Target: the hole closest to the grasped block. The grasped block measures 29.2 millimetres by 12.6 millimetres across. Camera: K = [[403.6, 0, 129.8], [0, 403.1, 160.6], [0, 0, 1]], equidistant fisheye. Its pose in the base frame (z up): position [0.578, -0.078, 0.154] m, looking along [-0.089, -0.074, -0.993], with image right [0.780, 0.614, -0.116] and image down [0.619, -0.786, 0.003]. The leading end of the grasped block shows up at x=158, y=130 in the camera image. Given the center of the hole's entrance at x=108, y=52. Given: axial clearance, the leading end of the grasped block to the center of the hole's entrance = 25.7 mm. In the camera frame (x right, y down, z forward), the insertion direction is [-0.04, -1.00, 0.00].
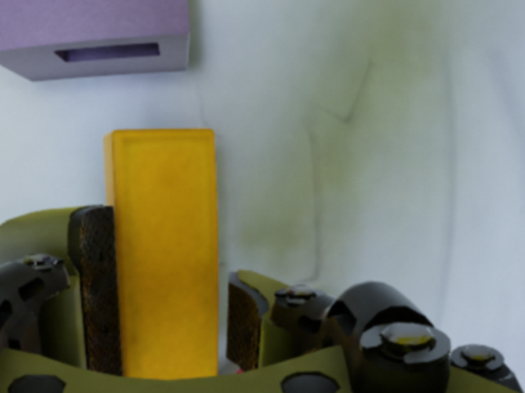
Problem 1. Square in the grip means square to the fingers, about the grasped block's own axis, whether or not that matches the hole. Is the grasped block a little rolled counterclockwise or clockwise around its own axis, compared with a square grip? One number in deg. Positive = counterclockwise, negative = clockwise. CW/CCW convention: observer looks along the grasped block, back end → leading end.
-22

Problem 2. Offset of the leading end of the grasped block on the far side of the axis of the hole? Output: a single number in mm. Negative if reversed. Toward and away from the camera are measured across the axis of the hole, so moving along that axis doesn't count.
-10.6

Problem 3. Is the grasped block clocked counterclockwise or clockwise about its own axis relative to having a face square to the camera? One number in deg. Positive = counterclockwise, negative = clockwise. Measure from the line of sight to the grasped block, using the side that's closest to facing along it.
-20

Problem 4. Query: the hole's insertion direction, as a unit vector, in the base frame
[-0.65, 0.76, 0.00]

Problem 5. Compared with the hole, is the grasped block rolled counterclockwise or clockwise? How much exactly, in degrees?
Clockwise, 23°

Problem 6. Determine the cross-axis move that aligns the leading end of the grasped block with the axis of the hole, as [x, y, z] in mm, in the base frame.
[-11.3, -9.6, -9.1]

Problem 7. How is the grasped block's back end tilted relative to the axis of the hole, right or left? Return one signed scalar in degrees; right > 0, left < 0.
0

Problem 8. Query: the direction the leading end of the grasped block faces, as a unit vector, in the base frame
[-0.65, 0.76, -0.01]

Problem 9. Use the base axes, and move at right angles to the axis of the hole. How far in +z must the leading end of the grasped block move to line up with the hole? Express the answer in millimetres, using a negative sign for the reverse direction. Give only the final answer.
-9.1

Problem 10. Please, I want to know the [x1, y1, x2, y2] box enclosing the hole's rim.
[52, 42, 160, 62]

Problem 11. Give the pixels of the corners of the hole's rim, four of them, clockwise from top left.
x=52, y=51, x=157, y=42, x=160, y=55, x=66, y=62

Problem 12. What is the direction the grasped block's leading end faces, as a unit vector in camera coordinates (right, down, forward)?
[-0.04, -1.00, 0.01]

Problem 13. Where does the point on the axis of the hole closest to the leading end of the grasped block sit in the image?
x=111, y=134

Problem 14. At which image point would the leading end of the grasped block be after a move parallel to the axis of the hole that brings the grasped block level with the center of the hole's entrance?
x=154, y=41

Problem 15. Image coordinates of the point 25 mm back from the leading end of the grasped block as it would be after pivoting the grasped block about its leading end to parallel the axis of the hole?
x=161, y=220
